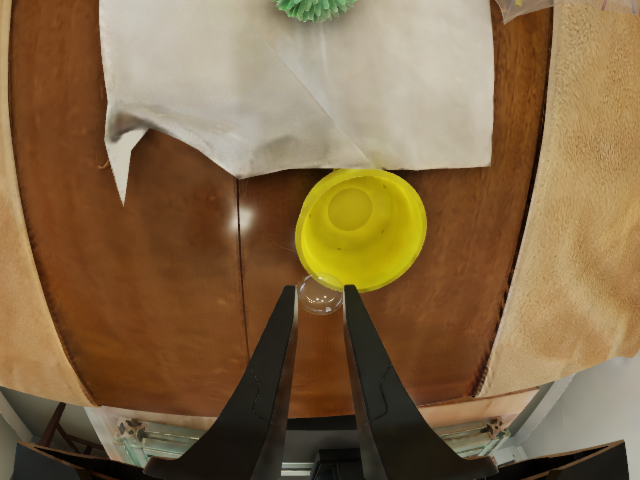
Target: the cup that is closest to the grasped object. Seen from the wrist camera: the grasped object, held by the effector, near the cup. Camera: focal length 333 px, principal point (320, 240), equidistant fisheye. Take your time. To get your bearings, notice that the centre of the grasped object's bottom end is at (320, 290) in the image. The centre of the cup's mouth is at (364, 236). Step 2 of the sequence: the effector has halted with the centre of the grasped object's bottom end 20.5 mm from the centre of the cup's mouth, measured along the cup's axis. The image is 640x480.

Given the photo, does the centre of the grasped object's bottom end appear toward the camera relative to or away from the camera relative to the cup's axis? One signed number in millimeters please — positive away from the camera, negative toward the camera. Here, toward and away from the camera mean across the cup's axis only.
4.7

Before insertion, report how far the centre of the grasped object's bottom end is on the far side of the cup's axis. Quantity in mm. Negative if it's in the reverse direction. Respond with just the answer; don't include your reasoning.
4.7
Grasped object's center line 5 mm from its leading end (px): (320, 297)
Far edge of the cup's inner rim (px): (378, 285)
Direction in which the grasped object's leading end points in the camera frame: [-0.05, -0.43, 0.90]
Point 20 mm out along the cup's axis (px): (376, 258)
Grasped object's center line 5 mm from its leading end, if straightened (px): (321, 297)
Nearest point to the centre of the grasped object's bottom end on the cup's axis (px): (376, 259)
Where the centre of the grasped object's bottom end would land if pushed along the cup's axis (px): (314, 264)
